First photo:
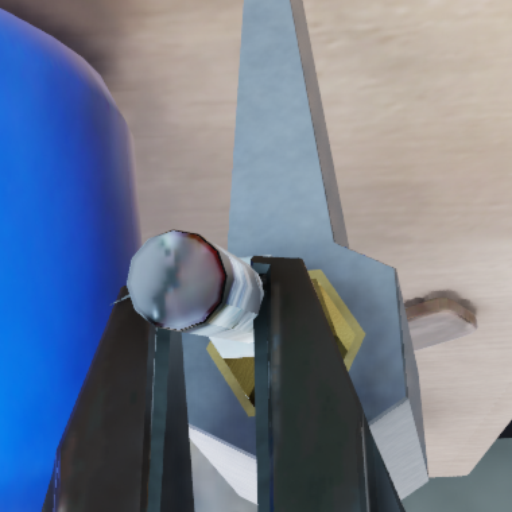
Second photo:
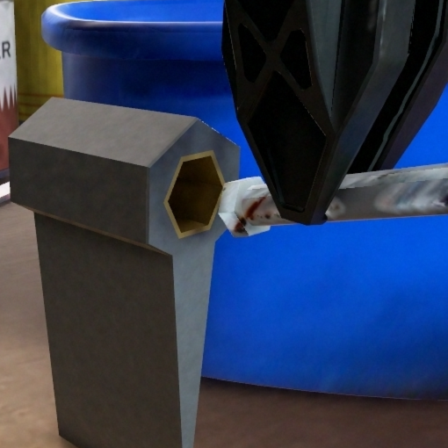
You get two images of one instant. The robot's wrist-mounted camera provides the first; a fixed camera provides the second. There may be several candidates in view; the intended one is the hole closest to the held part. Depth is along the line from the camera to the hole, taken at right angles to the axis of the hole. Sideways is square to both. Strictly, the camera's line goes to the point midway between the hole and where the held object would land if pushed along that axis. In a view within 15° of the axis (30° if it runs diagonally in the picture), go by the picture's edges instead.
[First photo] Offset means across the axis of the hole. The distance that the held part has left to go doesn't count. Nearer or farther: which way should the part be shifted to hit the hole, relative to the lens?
Nearer
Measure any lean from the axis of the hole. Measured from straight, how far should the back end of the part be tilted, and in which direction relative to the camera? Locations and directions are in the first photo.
15.2°, away from the camera
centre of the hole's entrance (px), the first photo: (285, 341)
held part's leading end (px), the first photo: (251, 307)
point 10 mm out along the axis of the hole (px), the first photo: (271, 313)
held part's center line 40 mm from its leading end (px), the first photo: (189, 285)
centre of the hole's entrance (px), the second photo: (196, 194)
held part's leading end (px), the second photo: (238, 207)
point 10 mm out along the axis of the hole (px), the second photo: (238, 204)
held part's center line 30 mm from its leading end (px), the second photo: (387, 194)
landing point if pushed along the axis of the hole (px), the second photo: (204, 199)
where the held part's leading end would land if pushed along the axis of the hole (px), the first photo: (263, 330)
